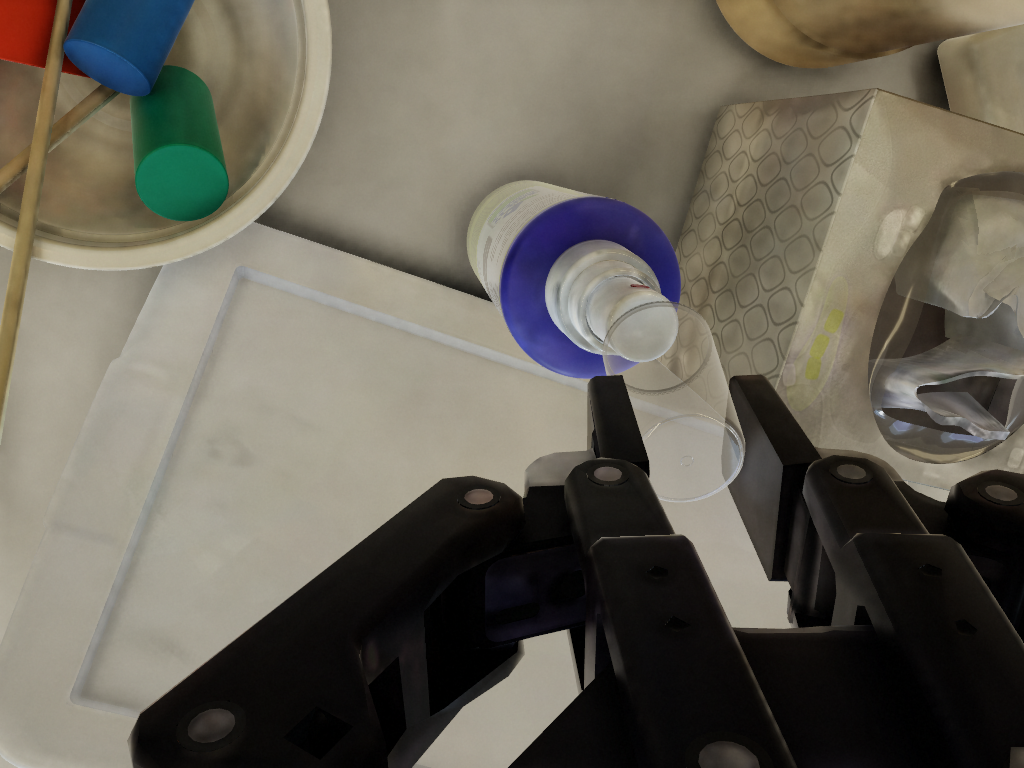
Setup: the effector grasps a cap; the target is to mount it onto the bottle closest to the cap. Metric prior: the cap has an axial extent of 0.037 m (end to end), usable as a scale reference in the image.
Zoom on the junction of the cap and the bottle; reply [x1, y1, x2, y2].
[540, 240, 790, 490]
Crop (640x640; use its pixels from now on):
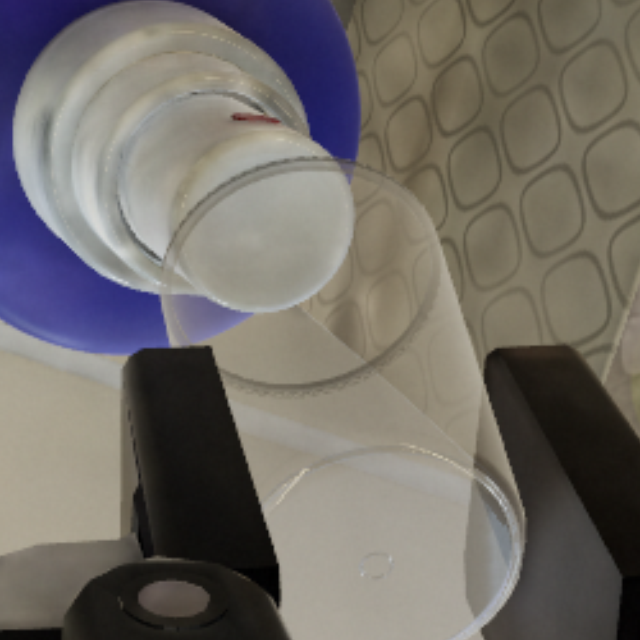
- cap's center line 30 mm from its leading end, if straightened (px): (419,369)
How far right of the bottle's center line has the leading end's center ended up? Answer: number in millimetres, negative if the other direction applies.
0.8
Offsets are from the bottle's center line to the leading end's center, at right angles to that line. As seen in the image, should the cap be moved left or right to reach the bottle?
Left
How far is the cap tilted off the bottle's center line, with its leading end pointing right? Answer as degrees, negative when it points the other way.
6.0
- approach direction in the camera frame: [-0.12, -0.25, 0.96]
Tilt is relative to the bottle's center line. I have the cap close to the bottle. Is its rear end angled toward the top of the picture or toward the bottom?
Bottom
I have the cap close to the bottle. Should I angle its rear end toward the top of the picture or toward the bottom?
Top
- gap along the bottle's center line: 8.2 mm
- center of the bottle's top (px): (266,223)
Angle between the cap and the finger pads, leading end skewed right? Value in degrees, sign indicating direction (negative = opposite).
-0.5
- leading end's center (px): (300,278)
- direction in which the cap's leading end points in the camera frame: [-0.01, -0.57, 0.82]
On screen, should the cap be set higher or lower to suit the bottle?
higher
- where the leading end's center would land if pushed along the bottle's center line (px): (273,258)
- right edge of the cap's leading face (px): (439,282)
